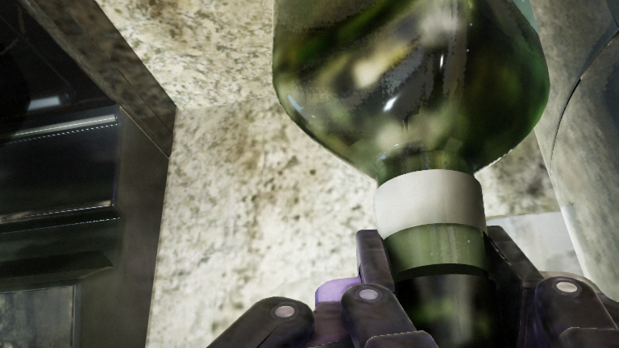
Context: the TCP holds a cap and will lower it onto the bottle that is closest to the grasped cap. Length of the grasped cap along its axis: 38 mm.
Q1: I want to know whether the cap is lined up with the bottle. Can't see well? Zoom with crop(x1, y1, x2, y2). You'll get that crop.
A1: crop(310, 128, 530, 348)
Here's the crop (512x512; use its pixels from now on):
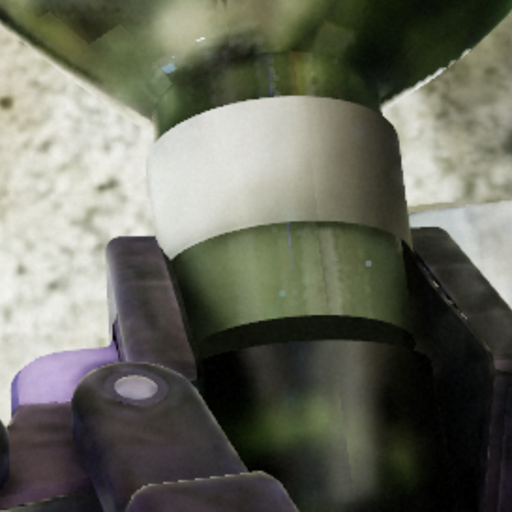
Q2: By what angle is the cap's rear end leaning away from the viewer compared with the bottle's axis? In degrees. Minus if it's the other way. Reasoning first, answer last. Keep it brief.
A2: Leading end at (297,378)
10 mm back along its center line: (307,465)
If it were straight, that would be at (308,464)
The difference has a component of 0.9 px away from the viewer
At about 2.17 px/mm, that's 0.9 / 2.17 = 0.4 mm
Its rear end leans asin(0.4 / 10) = 2° that way, so its leading end points toward the viewer
=> +2
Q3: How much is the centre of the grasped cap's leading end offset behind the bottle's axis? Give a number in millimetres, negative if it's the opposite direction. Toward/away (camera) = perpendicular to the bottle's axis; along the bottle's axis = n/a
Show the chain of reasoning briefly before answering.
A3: Leading end at (297,378), bottle at (296,355)
Gap along the axis ≈ 2.6 mm
Pushed straight on, it lands at (294,357)
Its miss has a component of 1.1 px away from the viewer
Scale that way ≈ 2.69 px/mm
Offset = 1.1 / 2.69 = 0.4 mm
=> +0.4
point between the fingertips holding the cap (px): (272,296)
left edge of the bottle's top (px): (179,366)
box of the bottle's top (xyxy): [179, 314, 417, 391]
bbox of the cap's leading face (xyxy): [165, 340, 432, 411]
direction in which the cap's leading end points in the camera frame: [-0.02, -0.89, 0.45]
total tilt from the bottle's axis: 2 degrees
